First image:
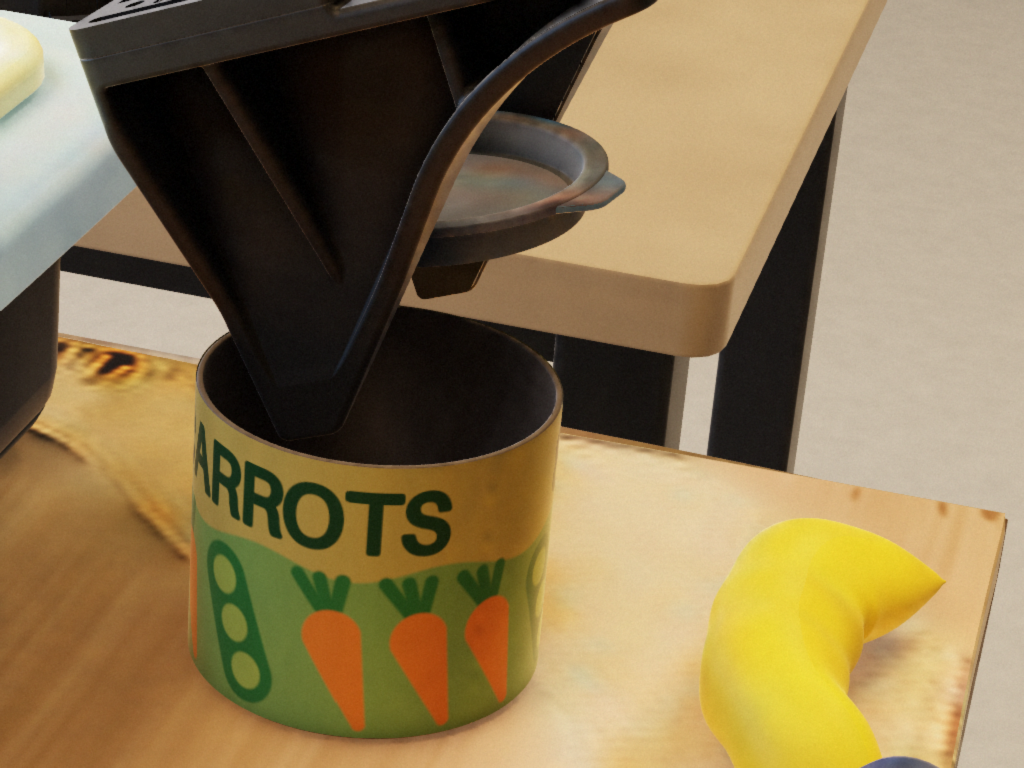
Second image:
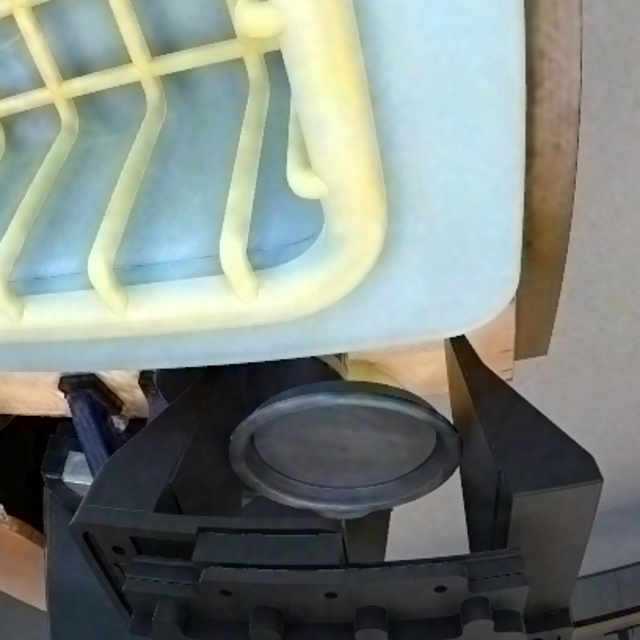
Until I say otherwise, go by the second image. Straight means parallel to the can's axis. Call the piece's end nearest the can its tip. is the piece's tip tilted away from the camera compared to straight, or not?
yes

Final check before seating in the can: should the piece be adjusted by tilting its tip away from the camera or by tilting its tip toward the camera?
It should be adjusted by tilting its tip 7° toward the camera.

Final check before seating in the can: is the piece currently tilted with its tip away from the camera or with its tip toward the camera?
It is tilted with its tip 7° away from the camera.

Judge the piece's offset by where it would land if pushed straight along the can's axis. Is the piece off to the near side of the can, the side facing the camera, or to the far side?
near

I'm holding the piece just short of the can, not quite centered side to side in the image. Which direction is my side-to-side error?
Rightward.

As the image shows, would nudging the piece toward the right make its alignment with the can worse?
Yes
